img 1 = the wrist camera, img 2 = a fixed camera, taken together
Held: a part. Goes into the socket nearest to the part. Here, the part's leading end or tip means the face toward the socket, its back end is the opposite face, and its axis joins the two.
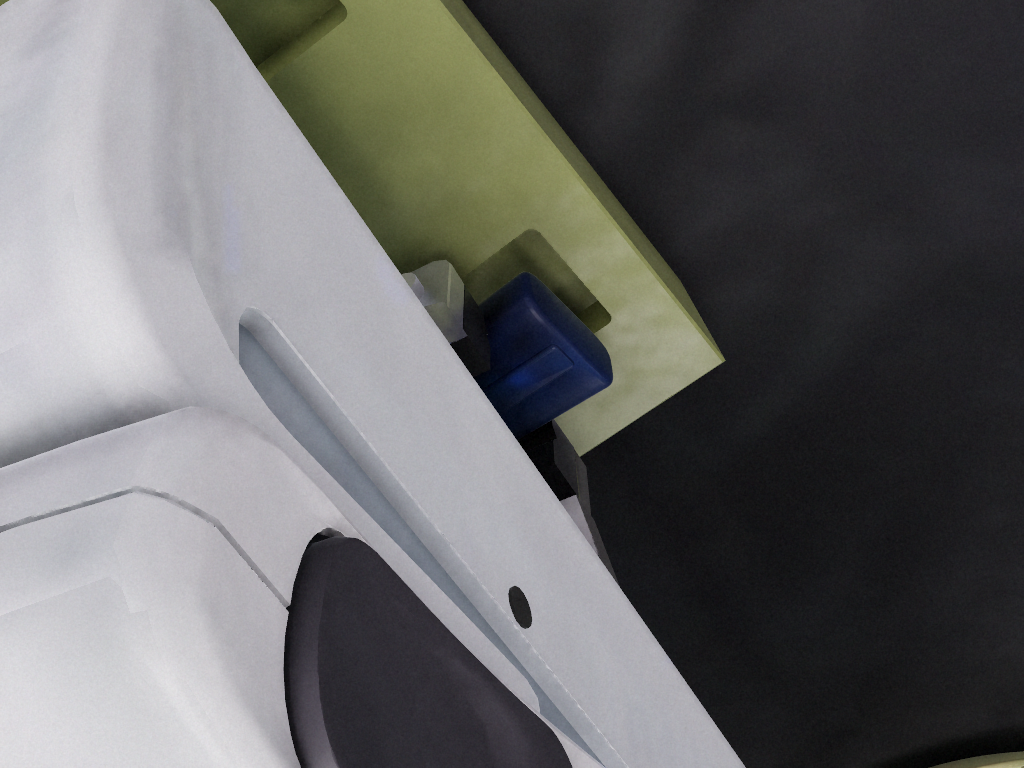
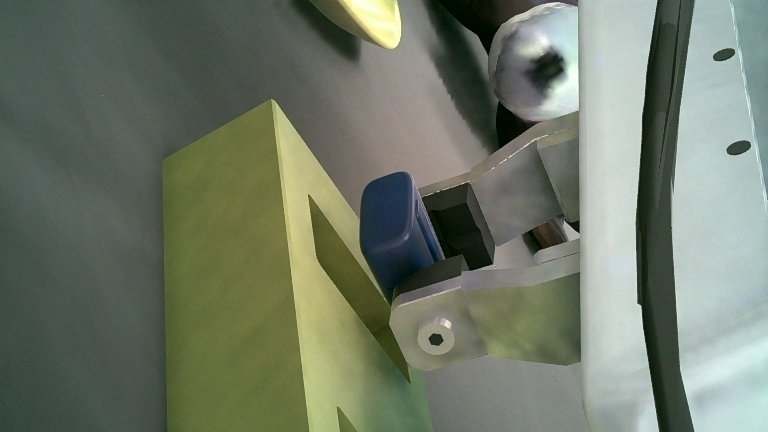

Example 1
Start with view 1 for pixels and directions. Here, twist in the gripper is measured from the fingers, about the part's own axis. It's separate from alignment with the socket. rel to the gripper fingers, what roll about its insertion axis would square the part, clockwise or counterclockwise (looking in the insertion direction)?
clockwise
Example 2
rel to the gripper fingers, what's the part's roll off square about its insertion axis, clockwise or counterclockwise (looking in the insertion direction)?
counterclockwise
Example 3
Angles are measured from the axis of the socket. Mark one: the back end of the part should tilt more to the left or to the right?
right
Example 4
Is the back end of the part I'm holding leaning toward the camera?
Yes.
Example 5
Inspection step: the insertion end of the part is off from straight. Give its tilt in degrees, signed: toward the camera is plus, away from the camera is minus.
-5°
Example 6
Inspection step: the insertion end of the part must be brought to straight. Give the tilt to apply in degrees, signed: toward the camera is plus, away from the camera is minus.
5°
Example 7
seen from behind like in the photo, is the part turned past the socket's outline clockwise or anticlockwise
anticlockwise
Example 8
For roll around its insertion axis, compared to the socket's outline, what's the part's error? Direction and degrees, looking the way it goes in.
Counterclockwise 6°
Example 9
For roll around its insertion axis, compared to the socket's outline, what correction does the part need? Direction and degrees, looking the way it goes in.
Clockwise 6°
